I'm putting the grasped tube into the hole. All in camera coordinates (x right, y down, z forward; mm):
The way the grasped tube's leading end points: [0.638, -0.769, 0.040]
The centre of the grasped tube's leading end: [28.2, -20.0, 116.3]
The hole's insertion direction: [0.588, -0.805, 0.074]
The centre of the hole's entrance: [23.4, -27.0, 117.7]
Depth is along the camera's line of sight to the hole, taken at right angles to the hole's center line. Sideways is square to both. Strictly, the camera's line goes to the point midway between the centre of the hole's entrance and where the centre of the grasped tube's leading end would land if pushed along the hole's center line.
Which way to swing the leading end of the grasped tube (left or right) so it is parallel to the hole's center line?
left
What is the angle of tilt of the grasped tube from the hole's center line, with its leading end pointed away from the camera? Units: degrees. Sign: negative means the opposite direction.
-2
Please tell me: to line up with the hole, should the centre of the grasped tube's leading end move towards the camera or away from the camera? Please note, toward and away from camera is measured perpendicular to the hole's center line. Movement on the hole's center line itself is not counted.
away
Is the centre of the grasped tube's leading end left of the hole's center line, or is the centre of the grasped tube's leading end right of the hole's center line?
right
